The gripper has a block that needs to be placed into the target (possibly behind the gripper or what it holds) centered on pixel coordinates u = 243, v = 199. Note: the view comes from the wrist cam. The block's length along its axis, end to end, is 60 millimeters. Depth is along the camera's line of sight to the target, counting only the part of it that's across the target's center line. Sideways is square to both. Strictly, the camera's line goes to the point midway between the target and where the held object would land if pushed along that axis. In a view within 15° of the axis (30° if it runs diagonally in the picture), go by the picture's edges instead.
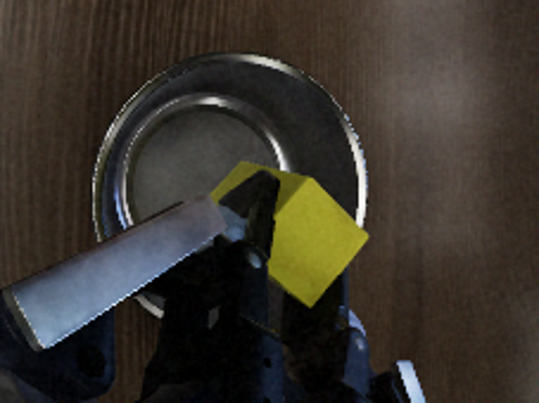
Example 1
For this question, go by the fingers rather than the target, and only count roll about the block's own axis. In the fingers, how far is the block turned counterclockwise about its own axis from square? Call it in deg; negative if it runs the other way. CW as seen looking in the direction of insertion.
-1

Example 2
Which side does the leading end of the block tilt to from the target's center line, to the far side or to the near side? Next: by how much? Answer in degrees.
0°

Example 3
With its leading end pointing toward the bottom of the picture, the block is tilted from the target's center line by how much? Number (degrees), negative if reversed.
-1

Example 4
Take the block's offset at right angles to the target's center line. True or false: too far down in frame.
True

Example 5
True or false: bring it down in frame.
False

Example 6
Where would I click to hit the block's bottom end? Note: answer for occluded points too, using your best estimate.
[242, 211]

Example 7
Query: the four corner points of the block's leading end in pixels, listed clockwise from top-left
[241, 159], [290, 207], [243, 261], [191, 213]

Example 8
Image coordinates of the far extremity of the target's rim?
[354, 241]

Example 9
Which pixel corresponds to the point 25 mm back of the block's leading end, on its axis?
[267, 222]

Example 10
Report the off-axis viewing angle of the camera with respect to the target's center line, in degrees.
22°

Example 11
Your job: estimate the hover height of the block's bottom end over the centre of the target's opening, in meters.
0.0018 m

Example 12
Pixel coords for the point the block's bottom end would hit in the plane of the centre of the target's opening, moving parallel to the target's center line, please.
[240, 210]
